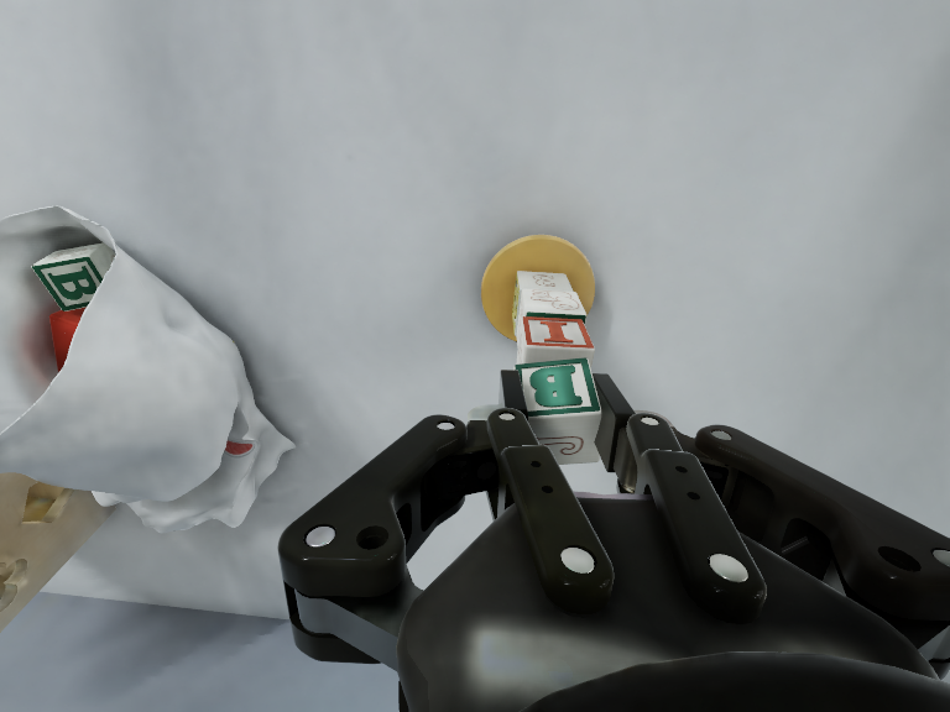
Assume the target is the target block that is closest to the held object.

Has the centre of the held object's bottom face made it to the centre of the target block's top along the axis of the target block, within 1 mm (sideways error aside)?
no

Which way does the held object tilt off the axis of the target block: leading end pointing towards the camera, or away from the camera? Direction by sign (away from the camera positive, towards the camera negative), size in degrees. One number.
-9

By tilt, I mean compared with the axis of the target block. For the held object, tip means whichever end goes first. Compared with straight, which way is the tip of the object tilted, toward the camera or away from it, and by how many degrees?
Toward the camera, 9°

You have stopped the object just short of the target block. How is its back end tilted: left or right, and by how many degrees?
Left, 3°

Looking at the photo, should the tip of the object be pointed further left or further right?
It should be pointed further left.

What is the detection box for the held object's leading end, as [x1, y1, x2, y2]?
[513, 356, 588, 412]

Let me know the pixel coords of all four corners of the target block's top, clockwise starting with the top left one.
(525, 345), (596, 348), (584, 406), (518, 403)

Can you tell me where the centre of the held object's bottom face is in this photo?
(551, 386)

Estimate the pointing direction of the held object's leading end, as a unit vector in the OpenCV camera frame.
[0.03, -0.64, 0.77]

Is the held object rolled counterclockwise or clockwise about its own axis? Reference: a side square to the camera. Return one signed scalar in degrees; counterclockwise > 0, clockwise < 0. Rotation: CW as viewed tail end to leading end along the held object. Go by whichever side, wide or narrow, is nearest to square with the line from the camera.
-4

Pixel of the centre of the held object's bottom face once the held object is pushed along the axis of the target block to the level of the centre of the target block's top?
(549, 377)

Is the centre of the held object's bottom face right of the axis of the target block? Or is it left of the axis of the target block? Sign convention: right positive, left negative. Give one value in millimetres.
-3

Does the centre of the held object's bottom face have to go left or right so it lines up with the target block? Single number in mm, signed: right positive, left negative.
+3

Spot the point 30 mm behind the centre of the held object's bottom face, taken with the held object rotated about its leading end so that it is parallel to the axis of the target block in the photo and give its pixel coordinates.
(561, 432)

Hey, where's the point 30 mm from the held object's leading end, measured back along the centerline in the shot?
(560, 441)

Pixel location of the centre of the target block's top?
(555, 376)

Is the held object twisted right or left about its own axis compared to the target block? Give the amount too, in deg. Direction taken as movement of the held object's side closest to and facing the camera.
left, 11°

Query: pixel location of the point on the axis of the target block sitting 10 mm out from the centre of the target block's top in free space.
(559, 389)

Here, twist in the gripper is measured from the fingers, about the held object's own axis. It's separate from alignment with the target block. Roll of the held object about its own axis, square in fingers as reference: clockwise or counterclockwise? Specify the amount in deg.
counterclockwise, 10°

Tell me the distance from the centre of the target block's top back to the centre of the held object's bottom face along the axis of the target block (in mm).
7 mm

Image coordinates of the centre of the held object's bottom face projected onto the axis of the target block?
(558, 385)

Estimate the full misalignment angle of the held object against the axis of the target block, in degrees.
10°
